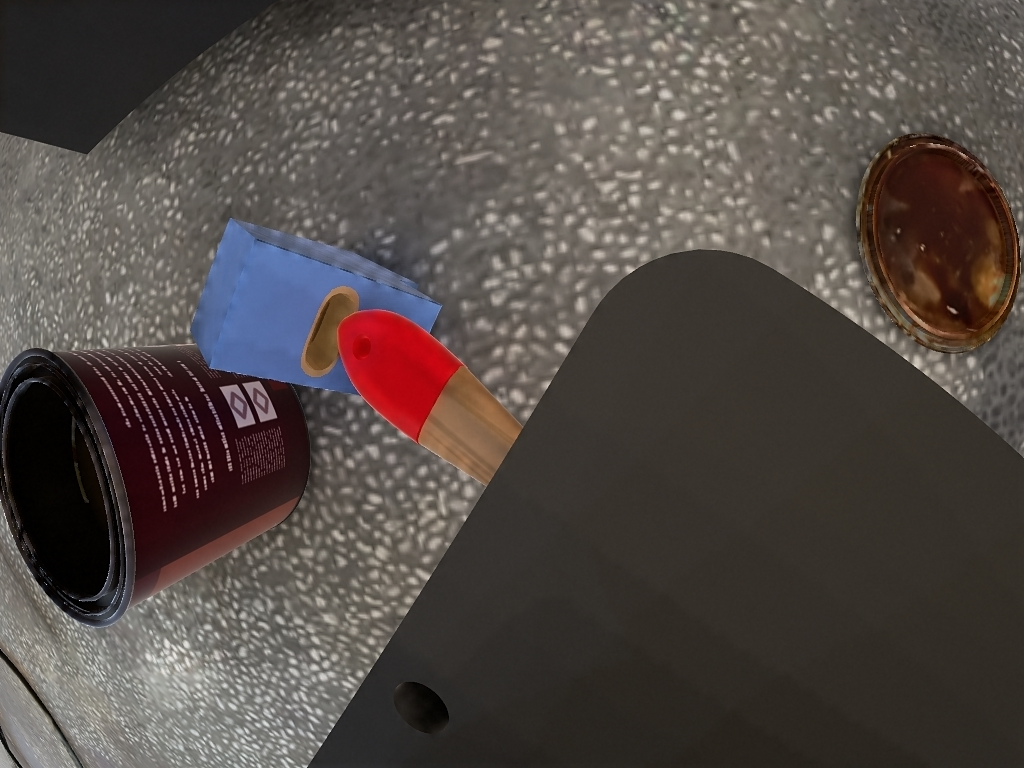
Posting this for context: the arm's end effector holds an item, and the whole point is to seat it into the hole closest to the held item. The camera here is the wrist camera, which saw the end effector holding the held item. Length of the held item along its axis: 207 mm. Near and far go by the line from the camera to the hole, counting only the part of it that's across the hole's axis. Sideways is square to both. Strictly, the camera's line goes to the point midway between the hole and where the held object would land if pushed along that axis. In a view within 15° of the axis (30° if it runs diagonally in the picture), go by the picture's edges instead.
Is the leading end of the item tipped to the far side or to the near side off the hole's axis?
Near side
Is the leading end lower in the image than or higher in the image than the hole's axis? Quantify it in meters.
Higher, 0.0052 m
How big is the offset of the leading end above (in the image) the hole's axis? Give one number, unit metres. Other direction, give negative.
0.0052
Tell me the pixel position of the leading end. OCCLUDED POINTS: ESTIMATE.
[344, 323]
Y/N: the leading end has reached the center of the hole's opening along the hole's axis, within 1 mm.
Yes
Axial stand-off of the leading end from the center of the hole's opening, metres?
0.0008 m
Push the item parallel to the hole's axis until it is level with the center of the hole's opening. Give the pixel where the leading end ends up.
[343, 323]
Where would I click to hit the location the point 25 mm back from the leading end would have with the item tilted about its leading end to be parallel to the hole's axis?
[382, 354]
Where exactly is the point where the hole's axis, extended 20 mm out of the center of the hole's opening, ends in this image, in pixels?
[358, 357]
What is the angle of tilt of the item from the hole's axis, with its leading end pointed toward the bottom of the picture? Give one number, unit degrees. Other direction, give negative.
-1
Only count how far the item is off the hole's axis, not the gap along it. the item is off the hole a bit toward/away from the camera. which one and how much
away, 1.8 mm
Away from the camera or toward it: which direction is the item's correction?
Toward the camera.
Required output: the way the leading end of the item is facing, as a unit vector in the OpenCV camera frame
[-0.73, -0.54, 0.42]
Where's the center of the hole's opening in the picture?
[329, 332]
